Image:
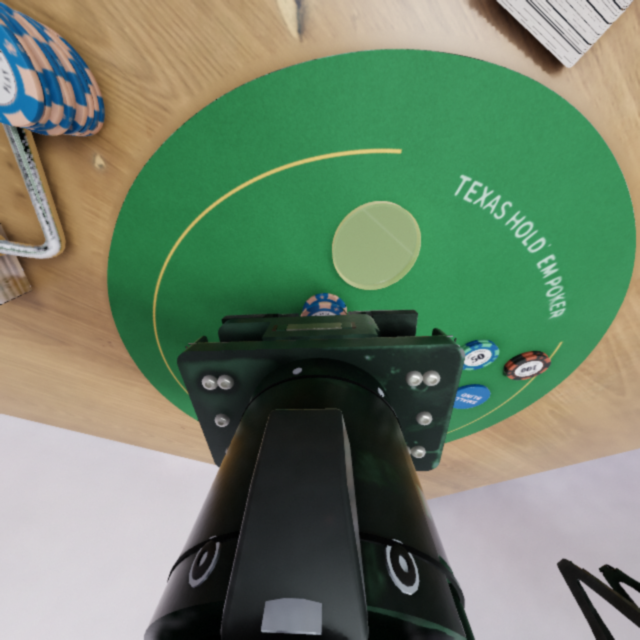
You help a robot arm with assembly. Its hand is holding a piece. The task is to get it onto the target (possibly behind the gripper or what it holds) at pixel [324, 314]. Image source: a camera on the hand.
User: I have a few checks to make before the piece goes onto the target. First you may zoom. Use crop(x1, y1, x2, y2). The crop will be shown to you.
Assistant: crop(270, 260, 370, 360)
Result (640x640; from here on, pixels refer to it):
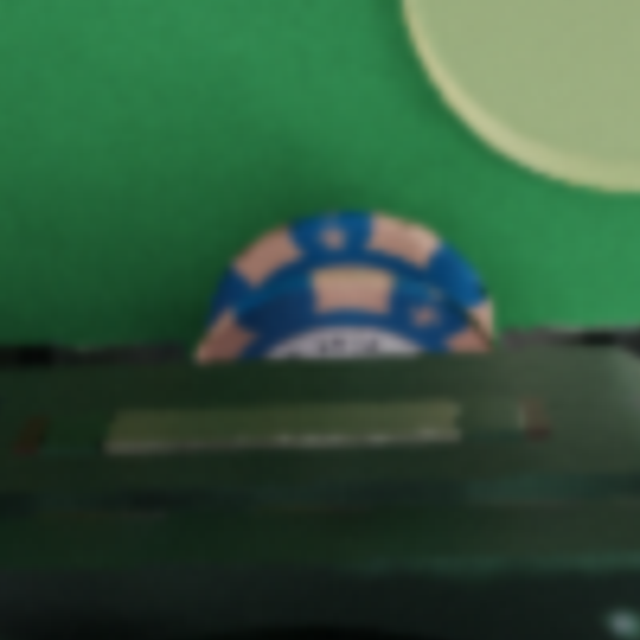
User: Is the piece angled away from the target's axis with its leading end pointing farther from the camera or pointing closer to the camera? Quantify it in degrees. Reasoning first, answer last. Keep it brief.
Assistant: If it were straight, the piece would be seen about 38° from end-on
It's seen about 44° from end-on
Its back end leans 44 - 38 = 6° farther from the camera, so its leading end points closer to the camera
So: 6° closer
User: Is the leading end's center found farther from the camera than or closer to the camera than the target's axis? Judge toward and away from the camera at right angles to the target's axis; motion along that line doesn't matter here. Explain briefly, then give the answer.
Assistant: Leading end at (347, 385), target at (349, 345)
Gap along the axis ≈ 13.2 mm
Pushed straight on, it lands at (347, 326)
Its miss has a component of 19.2 px closer to the camera
Scale that way ≈ 5.9 px/mm
Offset = 19.2 / 5.9 = 3.3 mm
So: closer
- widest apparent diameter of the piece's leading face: 309 px
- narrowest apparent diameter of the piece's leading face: 221 px
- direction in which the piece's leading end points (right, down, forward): [0.01, -0.70, 0.72]
